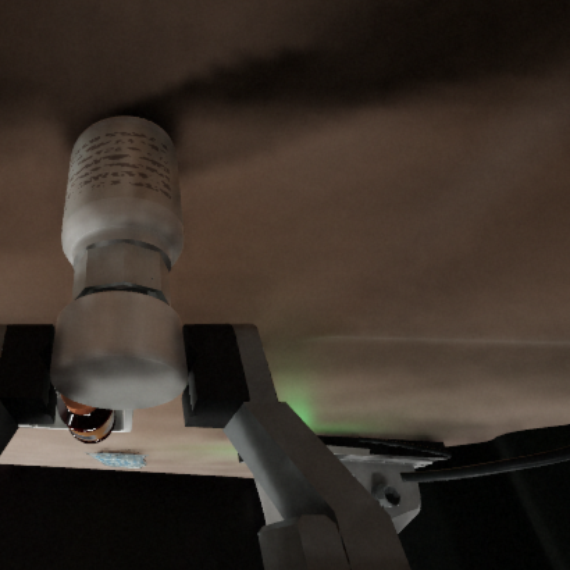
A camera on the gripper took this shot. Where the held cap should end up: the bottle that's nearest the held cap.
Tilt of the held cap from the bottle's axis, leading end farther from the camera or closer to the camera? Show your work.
If it were straight, the held cap would be seen about 67° from end-on
It's seen about 58° from end-on
Its rear end leans 67 - 58 = 9° closer to the camera, so its leading end points farther from the camera
So: Farther
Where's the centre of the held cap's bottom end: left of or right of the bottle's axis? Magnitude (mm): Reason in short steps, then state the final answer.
Leading end at x=118, y=327, bottle at x=120, y=306
Gap along the axis ≈ 5.6 mm
Pushed straight on, it lands at x=118, y=306
Its miss has a component of 2.2 px left
Scale that way ≈ 4.08 px/mm
Offset = 2.2 / 4.08 = 0.5 mm
So: Left, 0.5 mm
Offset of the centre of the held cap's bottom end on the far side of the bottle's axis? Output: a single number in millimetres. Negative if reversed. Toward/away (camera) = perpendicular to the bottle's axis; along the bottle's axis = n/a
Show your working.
Leading end at x=118, y=327, bottle at x=120, y=306
Gap along the axis ≈ 5.6 mm
Pushed straight on, it lands at x=118, y=306
Its miss has a component of 0.5 px farther from the camera
Scale that way ≈ 1.81 px/mm
Offset = 0.5 / 1.81 = 0.3 mm
So: 0.3
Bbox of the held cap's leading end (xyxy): [56, 290, 181, 357]
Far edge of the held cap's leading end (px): x=118, y=357
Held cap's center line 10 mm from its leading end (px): x=118, y=366
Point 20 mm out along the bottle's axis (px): x=119, y=389
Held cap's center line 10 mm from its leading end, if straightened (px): x=117, y=369
